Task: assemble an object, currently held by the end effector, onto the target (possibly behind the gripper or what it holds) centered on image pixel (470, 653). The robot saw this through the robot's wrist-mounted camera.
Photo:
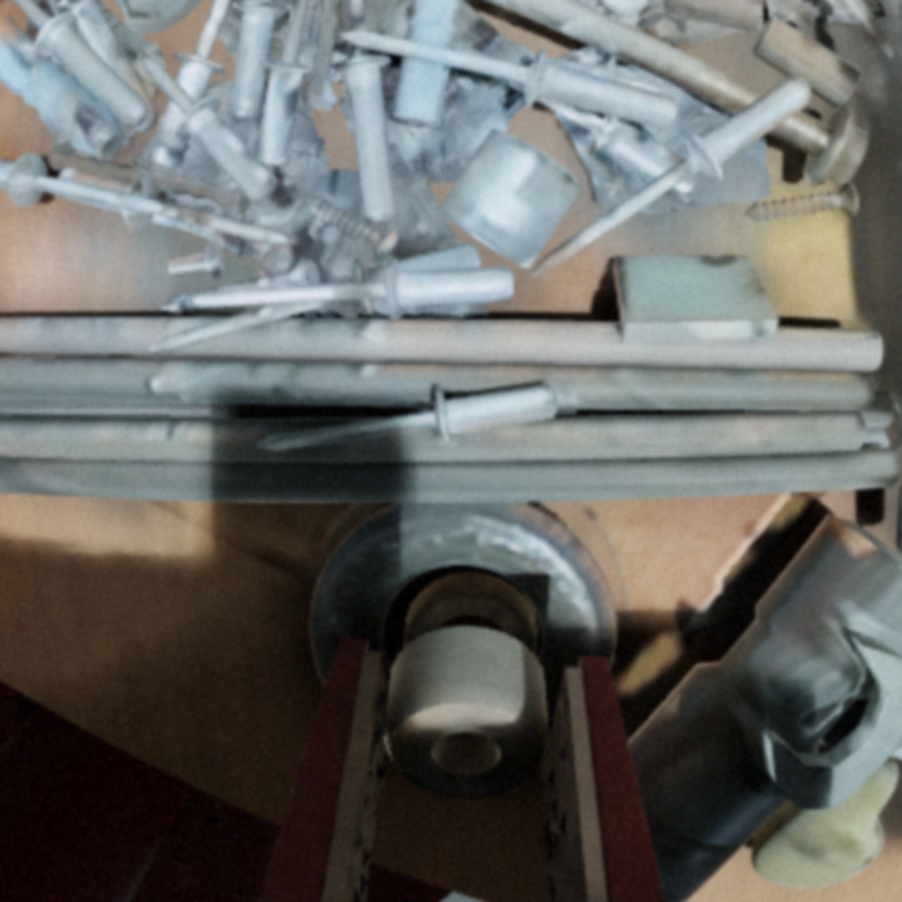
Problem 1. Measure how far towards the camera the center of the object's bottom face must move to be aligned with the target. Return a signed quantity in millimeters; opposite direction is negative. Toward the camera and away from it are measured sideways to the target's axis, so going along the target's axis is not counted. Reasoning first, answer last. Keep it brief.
Leading end at (467, 683), target at (470, 653)
Gap along the axis ≈ 15.3 mm
Pushed straight on, it lands at (469, 640)
Its miss has a component of 12.4 px closer to the camera
Scale that way ≈ 5.44 px/mm
Offset = 12.4 / 5.44 = 2.3 mm
Answer: -2.3

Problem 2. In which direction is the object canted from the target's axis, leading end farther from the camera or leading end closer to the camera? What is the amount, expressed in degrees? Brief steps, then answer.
Leading end at (467, 683)
10 mm back along its center line: (466, 732)
If it were straight, that would be at (465, 716)
The difference has a component of 17.7 px farther from the camera
At about 6.15 px/mm, that's 17.7 / 6.15 = 2.9 mm
Its tail end leans asin(2.9 / 10) = 17° that way, so its leading end points closer to the camera
Answer: closer, 17°

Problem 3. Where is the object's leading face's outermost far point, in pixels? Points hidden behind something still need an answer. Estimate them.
(464, 734)

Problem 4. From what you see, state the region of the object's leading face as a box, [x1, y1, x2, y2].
[390, 625, 544, 734]

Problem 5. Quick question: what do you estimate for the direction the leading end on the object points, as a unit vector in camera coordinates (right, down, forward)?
[-0.04, -0.39, 0.92]
